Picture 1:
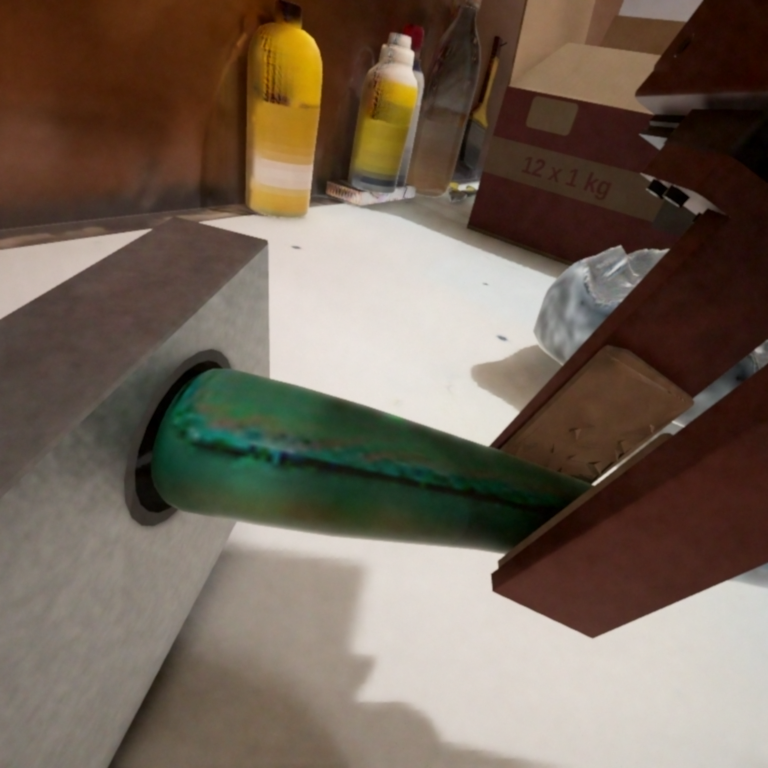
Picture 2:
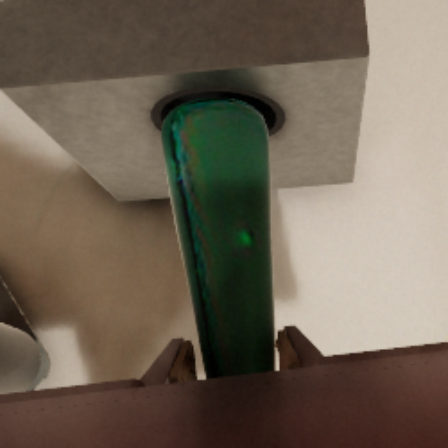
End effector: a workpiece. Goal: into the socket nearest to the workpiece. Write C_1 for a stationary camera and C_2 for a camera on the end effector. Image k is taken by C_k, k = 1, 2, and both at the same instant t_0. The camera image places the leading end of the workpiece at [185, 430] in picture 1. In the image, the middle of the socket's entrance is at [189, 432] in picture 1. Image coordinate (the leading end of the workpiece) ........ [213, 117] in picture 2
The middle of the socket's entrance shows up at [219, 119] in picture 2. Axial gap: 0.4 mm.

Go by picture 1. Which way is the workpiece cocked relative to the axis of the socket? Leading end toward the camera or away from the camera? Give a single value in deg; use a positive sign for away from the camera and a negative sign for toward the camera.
-2
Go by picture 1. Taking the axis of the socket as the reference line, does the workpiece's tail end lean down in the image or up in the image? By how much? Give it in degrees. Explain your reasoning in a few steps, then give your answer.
Leading end at [185, 430]
50 mm back along its center line: [417, 482]
If it were straight, that would be at [416, 494]
The difference has a component of 11.3 px up in the image
At about 4.91 px/mm, that's 11.3 / 4.91 = 2.3 mm
Its tail end leans asin(2.3 / 50) = 3° that way, so its leading end points down in the image
Answer: up, 3°
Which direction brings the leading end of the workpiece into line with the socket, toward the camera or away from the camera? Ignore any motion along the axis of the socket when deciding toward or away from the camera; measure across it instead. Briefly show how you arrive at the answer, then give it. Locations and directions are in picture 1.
Picture 1: leading end at [185, 430], socket at [189, 432]
Picture 2: leading end at [213, 117], socket at [219, 119]
Let g be the gap along the axis, d the offset away from picture 1's camera, and s the offset downward in picture 1
s ≈ -0.2 mm
In picture 1 it looks -0.8 mm out along the axis: 0.91 g + 0.41 d = -0.8
In picture 2 it looks -1.8 mm across the axis (right is positive): 0.71 d - 0.7 s = -1.8
Solving: g = 0.4 mm, d = -2.7 mm
Answer: away
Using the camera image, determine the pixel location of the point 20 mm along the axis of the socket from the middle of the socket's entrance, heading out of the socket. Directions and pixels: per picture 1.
[277, 457]
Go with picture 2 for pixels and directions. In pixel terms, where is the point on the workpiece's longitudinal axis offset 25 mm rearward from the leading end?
[222, 195]
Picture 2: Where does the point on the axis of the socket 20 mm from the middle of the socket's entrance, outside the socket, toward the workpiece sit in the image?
[222, 181]
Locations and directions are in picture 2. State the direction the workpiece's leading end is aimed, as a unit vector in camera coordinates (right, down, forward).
[-0.13, -0.98, 0.16]
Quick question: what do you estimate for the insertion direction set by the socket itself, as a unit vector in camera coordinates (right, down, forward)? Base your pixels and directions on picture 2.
[-0.07, -0.98, 0.16]
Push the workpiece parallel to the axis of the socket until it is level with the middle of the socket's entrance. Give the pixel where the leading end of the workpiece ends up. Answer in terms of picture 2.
[213, 116]
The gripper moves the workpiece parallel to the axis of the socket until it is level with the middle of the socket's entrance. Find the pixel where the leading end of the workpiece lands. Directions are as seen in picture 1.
[184, 430]
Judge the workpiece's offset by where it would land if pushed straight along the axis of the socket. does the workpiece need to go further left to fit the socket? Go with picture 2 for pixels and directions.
no
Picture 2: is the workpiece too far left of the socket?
yes
